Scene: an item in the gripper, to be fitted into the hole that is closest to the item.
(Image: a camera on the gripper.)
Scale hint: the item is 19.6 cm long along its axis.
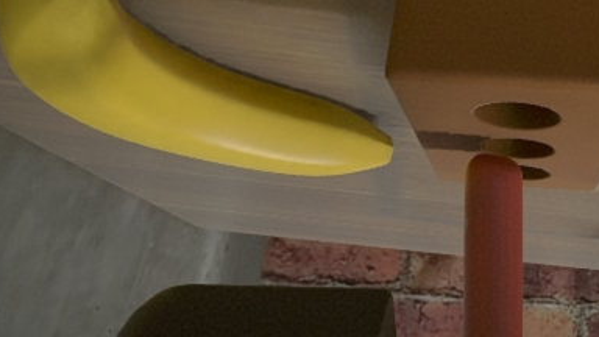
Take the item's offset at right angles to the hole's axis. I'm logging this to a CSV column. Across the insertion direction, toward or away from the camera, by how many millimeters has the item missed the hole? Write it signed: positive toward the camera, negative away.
2.8
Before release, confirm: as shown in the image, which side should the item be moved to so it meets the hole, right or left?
Right
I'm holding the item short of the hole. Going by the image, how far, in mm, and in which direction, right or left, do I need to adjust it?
6.0 mm, right
